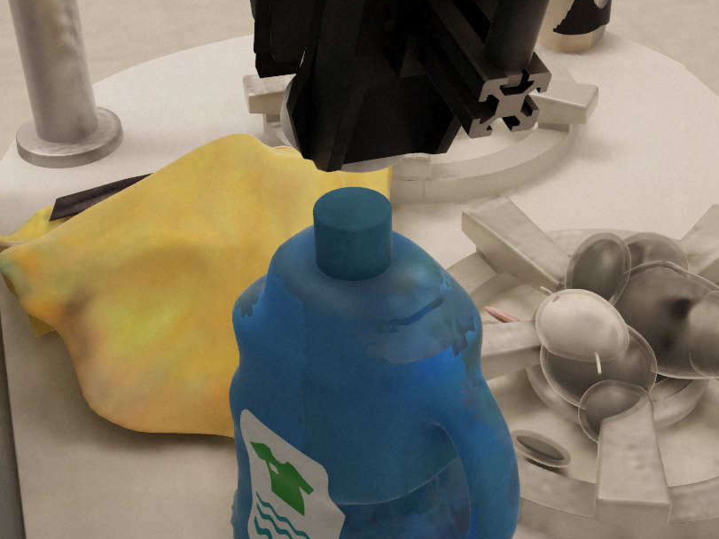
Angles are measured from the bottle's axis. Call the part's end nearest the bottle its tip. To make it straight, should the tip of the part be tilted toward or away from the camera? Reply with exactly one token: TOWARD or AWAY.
TOWARD
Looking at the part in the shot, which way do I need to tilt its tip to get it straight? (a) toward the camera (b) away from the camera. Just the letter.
a
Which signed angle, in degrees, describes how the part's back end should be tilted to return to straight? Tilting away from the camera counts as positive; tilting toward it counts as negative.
+11°
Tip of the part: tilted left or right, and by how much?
Left by 12°
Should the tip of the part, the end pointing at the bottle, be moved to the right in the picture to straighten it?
Yes
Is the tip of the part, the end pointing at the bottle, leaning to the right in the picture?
No
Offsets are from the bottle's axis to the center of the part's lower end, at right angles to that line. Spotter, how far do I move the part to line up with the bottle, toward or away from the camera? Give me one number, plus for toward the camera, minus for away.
-1 mm
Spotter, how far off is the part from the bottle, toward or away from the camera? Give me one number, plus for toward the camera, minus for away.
+1 mm
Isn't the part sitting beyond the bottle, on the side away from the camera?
No
